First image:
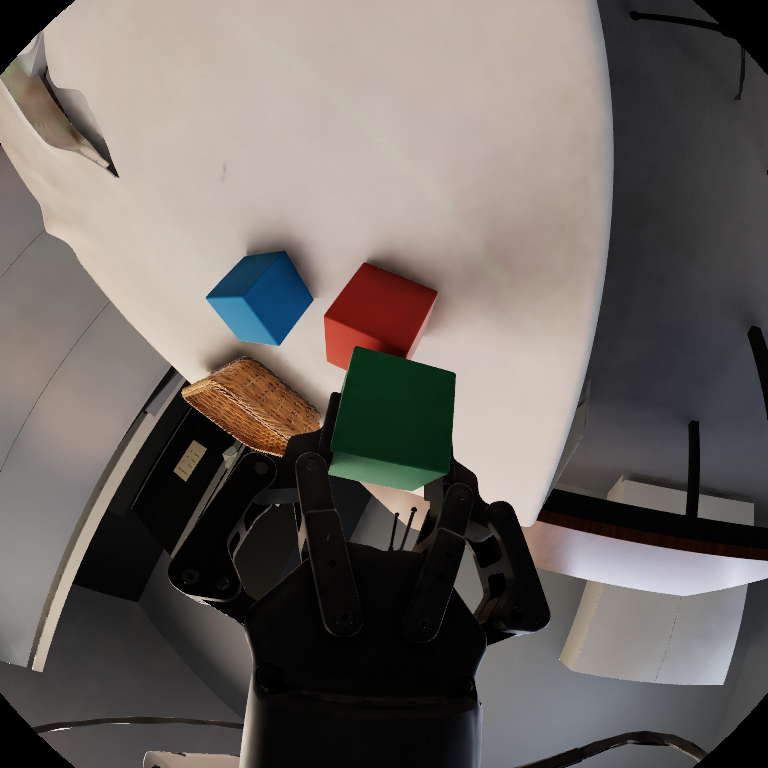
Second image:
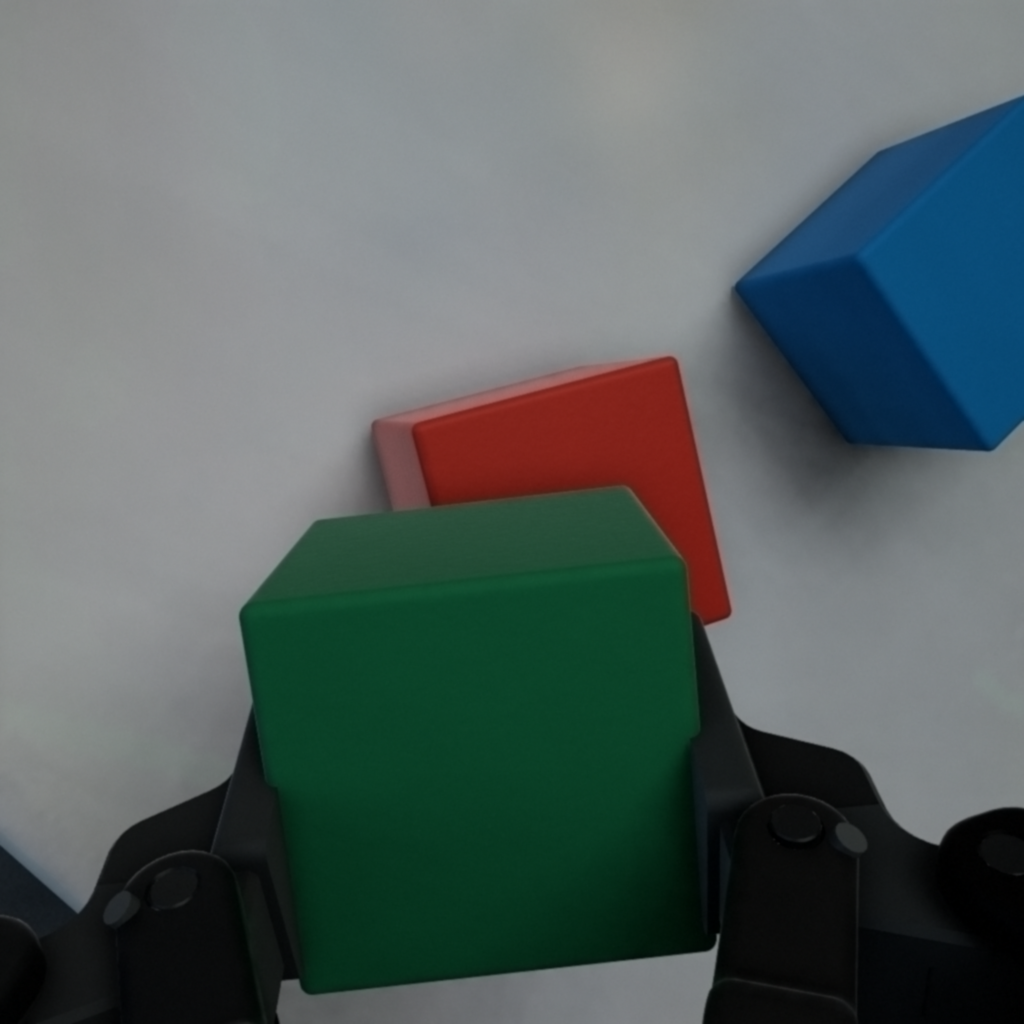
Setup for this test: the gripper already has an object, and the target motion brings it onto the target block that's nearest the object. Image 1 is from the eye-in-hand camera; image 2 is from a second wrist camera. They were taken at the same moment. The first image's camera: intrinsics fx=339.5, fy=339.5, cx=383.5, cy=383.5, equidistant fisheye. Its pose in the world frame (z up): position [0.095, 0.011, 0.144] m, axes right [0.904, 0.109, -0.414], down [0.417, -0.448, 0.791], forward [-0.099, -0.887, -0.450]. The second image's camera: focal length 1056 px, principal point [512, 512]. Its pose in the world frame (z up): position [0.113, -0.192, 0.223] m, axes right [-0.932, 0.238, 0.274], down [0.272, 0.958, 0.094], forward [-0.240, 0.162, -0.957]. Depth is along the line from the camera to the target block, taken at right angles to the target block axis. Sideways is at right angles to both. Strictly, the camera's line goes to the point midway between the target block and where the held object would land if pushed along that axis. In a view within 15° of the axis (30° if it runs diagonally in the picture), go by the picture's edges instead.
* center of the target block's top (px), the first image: [361, 357]
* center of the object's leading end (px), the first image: [393, 381]
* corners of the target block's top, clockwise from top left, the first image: [322, 315], [407, 352], [394, 394], [325, 362]
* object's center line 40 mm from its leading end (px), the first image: [381, 454]
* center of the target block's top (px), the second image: [582, 526]
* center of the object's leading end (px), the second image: [488, 649]
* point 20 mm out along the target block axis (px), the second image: [626, 540]
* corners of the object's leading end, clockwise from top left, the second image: [310, 518], [630, 483], [656, 773], [354, 806]
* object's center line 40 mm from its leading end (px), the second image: [486, 752]
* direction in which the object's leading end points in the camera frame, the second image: [-0.02, -0.19, 0.98]
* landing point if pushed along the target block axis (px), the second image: [470, 634]
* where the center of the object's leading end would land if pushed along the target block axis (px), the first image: [402, 364]

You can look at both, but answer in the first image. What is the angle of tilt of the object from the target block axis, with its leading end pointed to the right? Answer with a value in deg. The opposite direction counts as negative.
-15

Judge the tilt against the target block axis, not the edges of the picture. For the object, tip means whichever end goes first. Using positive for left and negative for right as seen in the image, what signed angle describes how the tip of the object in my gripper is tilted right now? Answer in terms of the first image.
15°

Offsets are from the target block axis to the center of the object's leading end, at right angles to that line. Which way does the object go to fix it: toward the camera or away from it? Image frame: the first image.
Away from the camera, 16.0 mm.

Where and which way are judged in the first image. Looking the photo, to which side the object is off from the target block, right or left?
Right

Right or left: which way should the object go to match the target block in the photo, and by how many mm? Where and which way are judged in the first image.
Left, 21.8 mm

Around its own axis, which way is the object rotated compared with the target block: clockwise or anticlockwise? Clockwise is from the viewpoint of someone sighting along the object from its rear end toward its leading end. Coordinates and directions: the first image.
clockwise

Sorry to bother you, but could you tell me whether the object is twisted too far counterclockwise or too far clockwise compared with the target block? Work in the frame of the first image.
Clockwise

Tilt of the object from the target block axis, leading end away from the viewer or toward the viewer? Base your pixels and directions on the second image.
away

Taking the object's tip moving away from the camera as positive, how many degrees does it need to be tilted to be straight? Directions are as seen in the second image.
-10°
